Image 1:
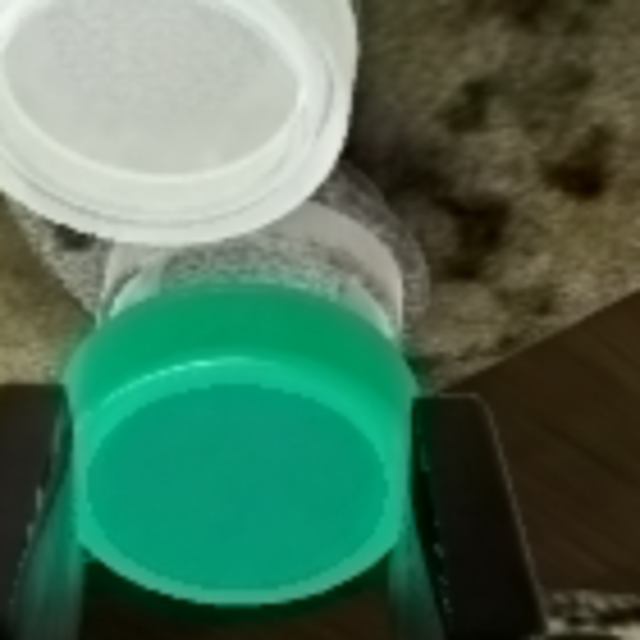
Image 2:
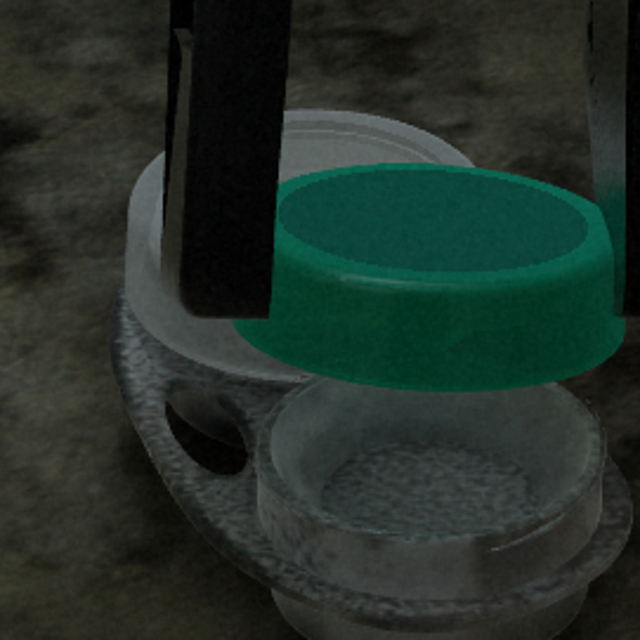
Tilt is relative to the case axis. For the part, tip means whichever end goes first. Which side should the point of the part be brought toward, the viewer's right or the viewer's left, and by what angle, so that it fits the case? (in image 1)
The viewer's right, 3°
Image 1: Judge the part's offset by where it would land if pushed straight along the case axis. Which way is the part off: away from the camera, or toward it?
toward
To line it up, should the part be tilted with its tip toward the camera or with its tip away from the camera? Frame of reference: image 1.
Tilt it 12° with its tip toward the camera.
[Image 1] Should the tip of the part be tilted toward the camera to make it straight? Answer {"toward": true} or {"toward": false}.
{"toward": true}
